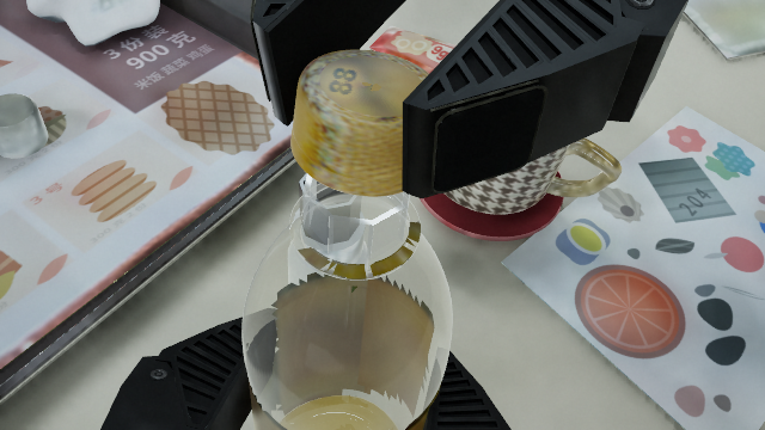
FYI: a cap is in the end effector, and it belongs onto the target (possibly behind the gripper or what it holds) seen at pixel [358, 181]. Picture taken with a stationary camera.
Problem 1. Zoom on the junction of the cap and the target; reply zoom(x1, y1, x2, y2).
zoom(270, 80, 470, 280)
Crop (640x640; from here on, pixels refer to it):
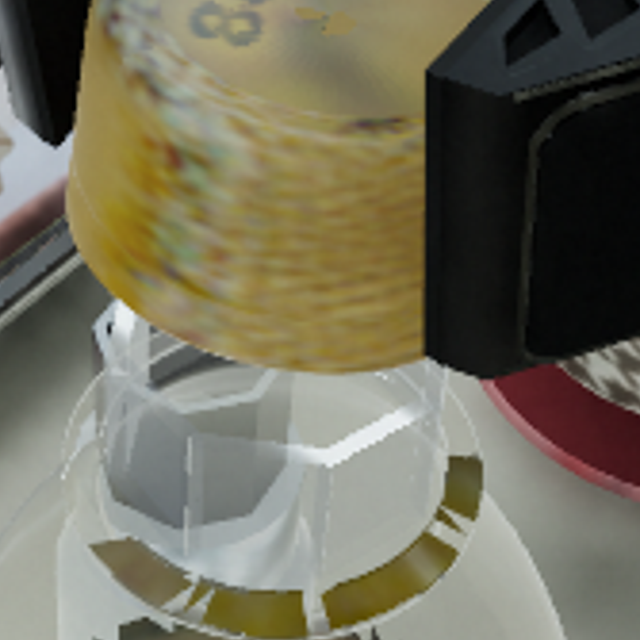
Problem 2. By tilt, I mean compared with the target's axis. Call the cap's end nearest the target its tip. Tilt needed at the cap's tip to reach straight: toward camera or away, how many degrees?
Away, 7.9°
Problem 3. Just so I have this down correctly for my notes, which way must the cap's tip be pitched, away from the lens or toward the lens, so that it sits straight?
Away
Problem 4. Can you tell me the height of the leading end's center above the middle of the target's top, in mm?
9.7
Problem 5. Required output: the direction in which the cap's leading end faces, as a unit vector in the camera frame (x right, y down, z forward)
[-0.16, 0.73, 0.66]
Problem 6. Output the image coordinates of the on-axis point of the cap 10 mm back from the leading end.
(316, 104)
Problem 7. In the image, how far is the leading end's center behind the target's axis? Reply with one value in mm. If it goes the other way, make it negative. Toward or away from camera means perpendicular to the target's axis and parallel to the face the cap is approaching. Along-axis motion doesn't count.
0.3
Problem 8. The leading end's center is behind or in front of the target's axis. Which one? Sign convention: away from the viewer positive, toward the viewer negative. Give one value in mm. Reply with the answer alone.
0.3
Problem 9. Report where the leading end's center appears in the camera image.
(294, 226)
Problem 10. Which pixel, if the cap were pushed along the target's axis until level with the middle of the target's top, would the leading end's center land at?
(286, 324)
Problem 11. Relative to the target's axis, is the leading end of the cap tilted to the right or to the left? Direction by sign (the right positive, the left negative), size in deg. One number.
-4.3
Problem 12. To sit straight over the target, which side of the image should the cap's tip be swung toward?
Right
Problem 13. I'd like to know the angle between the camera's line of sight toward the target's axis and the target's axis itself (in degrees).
42.5
